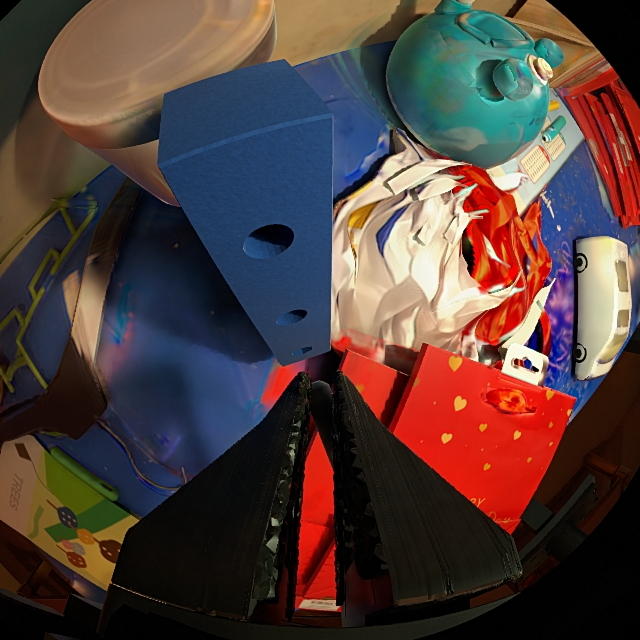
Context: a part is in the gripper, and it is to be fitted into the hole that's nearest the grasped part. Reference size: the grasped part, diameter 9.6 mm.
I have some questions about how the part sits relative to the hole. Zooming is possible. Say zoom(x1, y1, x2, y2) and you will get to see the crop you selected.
zoom(210, 250, 430, 470)
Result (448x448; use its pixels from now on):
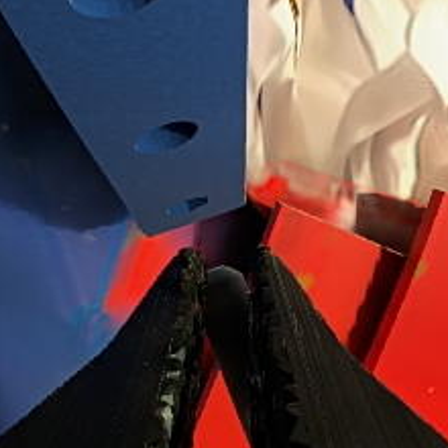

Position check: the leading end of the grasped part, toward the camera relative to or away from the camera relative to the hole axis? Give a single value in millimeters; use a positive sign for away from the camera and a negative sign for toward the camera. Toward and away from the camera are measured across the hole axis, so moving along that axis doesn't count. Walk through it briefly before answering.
Leading end at [211, 270], hole at [166, 137]
Gap along the axis ≈ 28.3 mm
Pushed straight in, it lands at [163, 129]
Its miss has a component of 8.8 px toward the camera
Scale that way ≈ 2.03 px/mm
Offset = 8.8 / 2.03 = 4.3 mm
Final answer: -4.3

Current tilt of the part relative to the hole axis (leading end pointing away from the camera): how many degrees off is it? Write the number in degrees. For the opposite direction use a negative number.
-15

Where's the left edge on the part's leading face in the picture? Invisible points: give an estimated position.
[190, 277]

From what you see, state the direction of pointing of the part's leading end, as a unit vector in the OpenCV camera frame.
[-0.34, -0.94, 0.09]

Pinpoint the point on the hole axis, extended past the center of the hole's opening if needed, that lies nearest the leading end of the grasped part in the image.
[213, 273]
